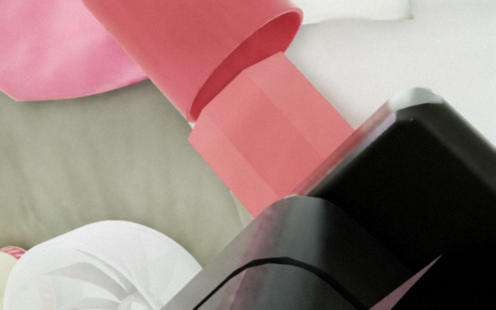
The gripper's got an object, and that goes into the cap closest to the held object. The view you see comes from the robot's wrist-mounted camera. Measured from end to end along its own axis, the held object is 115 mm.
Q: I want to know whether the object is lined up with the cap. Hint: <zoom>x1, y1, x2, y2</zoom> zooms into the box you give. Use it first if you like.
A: <zoom>90, 0, 340, 250</zoom>
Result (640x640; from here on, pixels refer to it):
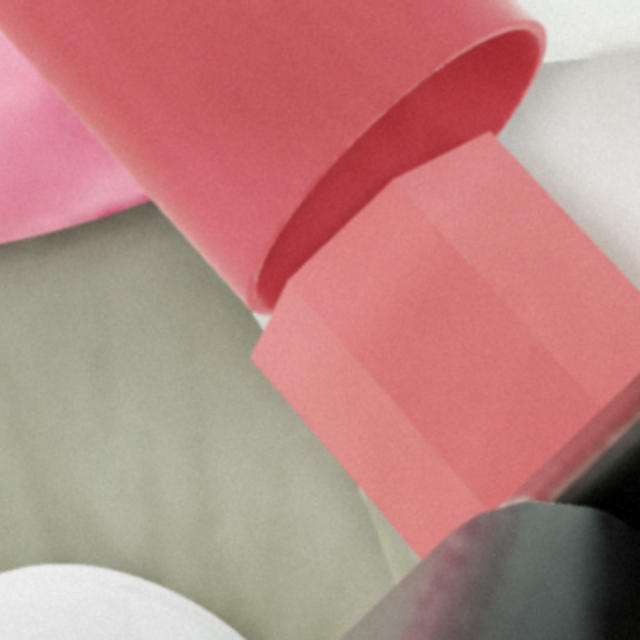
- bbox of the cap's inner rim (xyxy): [258, 31, 539, 308]
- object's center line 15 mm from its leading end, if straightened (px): x=508, y=386

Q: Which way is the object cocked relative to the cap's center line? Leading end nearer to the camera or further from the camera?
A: further

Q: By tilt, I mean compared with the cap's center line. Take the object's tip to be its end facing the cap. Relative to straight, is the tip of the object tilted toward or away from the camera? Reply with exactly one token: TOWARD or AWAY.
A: AWAY
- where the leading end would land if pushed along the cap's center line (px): x=351, y=220
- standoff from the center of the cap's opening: 4.3 mm
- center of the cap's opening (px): x=400, y=175

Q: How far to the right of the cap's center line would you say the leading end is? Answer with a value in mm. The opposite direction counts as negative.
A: -5.6

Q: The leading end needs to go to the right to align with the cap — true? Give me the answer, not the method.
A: yes
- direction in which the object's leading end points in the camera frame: [-0.64, -0.74, 0.21]
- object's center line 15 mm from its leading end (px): x=503, y=389
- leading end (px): x=385, y=256

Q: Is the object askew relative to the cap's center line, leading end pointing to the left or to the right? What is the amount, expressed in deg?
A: right, 2 degrees

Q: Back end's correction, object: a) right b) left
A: a
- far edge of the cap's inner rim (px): x=428, y=210
